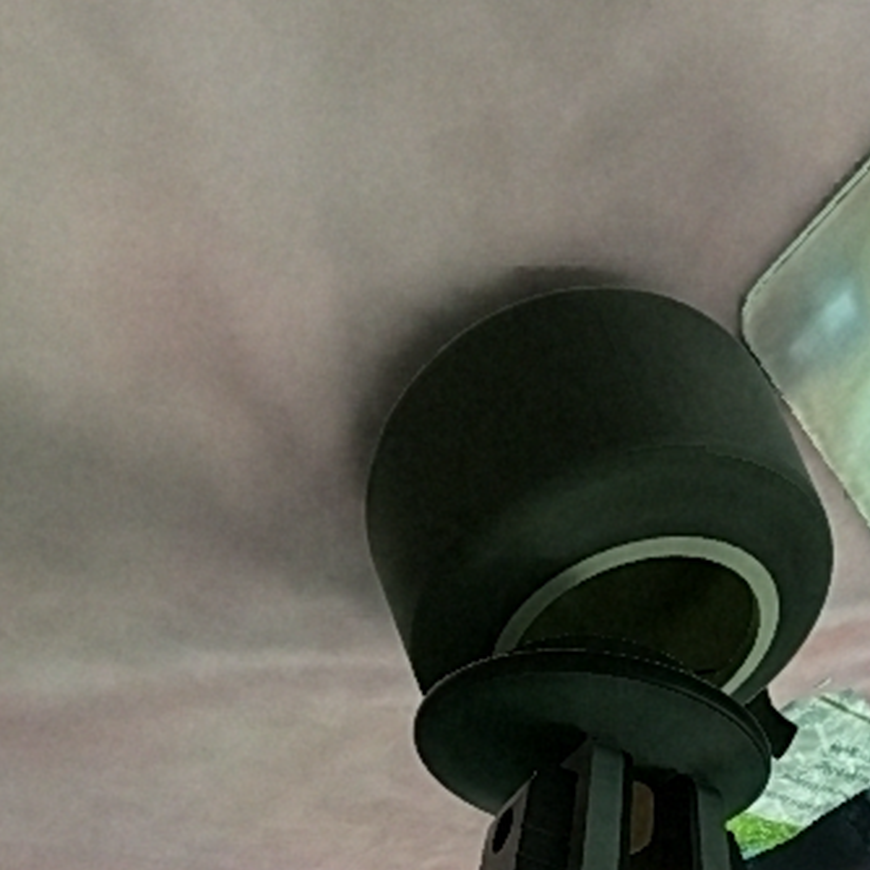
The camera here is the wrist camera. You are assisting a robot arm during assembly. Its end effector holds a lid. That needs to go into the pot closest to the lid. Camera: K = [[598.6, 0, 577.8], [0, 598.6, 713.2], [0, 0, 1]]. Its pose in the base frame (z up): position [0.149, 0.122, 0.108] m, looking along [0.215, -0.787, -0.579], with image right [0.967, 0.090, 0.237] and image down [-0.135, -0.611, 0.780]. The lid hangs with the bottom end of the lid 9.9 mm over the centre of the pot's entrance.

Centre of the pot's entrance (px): [636, 662]
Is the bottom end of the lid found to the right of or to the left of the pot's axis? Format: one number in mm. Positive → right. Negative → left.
-10.4
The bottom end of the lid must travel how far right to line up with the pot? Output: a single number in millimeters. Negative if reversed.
+10.4
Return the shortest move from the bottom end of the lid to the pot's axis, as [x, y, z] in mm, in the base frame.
[11.0, 0.3, 0.0]
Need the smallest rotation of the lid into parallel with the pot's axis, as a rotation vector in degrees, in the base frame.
[-5, 20, 0]
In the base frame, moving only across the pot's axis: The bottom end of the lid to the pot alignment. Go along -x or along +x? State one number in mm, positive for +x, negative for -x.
+11.0
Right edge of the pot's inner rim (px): [761, 616]
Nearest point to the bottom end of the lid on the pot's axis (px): [652, 701]
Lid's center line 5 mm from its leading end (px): [592, 733]
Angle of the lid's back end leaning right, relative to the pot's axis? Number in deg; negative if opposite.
-21
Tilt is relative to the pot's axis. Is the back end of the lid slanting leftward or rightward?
It slants leftward.
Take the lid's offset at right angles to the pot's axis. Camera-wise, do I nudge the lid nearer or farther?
farther
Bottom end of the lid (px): [595, 709]
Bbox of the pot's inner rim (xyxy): [510, 556, 760, 738]
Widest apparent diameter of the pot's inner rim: 263 px
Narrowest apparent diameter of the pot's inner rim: 165 px
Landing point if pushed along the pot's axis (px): [582, 669]
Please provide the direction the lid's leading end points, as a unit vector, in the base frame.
[0.34, 0.09, -0.94]
